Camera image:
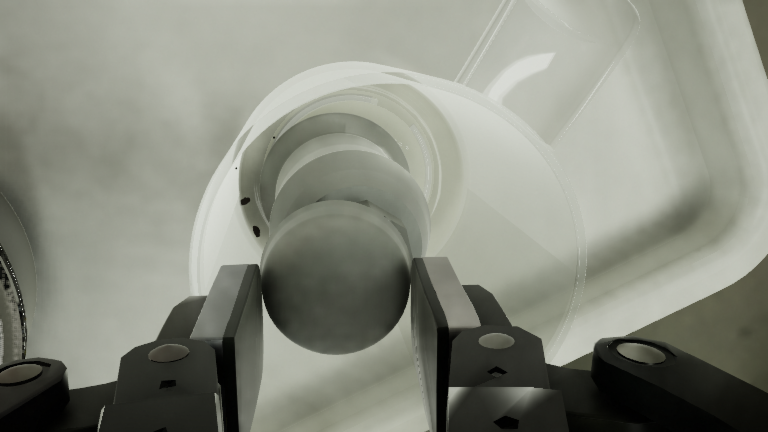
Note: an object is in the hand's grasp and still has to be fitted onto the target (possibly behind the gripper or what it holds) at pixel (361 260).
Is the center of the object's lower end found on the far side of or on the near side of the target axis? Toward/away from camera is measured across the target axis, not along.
near side
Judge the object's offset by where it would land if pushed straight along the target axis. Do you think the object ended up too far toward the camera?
Yes
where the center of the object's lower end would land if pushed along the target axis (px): (329, 246)
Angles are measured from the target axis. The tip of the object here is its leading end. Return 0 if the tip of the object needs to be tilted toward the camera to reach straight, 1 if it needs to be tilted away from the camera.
0
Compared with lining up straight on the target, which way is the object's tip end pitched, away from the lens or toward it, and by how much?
Away from the lens, 2.1°
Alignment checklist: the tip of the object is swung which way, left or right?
right
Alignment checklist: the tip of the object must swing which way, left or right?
left
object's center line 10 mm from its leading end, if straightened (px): (340, 292)
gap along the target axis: 17.2 mm
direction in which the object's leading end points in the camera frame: [-0.05, -0.26, 0.96]
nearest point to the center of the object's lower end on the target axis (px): (371, 289)
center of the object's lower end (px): (336, 273)
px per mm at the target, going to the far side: 4.3
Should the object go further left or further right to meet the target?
right
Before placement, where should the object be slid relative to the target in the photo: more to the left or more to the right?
It should be slid more to the right.
